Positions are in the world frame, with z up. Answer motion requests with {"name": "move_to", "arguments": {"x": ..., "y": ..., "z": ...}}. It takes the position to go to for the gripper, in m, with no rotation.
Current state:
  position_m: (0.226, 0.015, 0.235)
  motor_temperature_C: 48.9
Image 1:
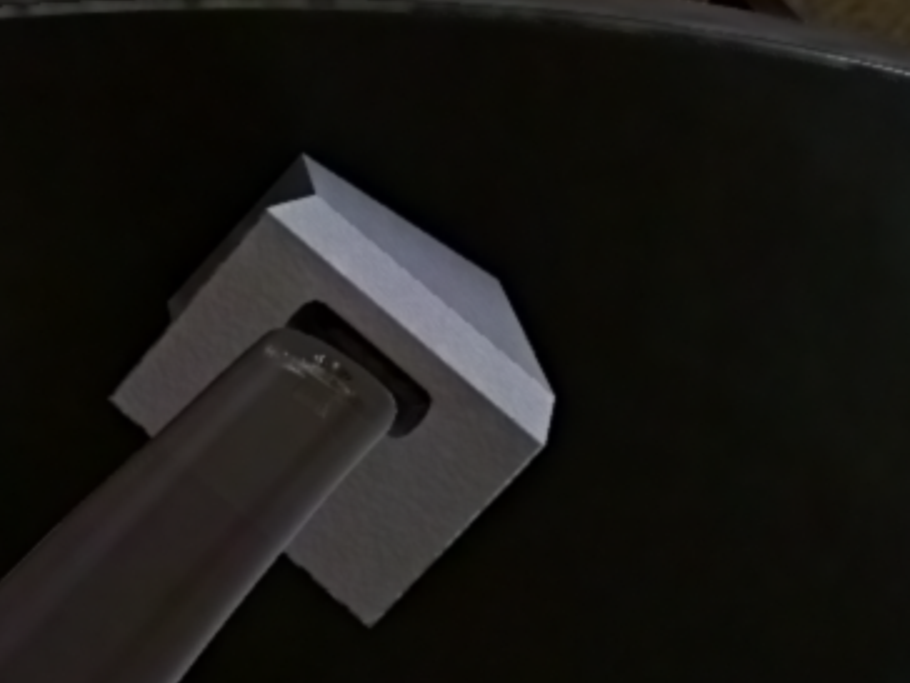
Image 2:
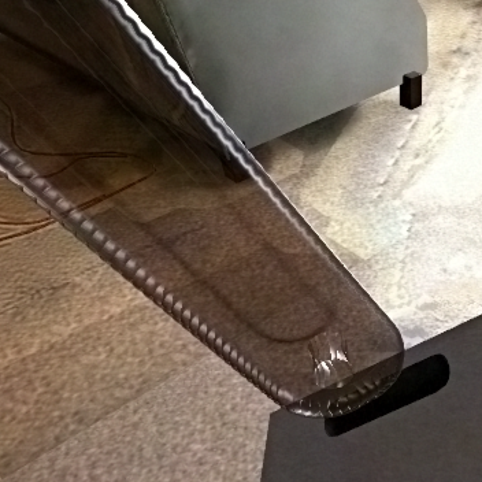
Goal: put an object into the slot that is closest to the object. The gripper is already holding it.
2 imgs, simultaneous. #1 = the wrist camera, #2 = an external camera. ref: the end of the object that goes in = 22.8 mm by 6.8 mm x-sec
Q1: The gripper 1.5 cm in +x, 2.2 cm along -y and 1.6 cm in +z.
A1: {"name": "move_to", "arguments": {"x": 0.241, "y": -0.007, "z": 0.251}}
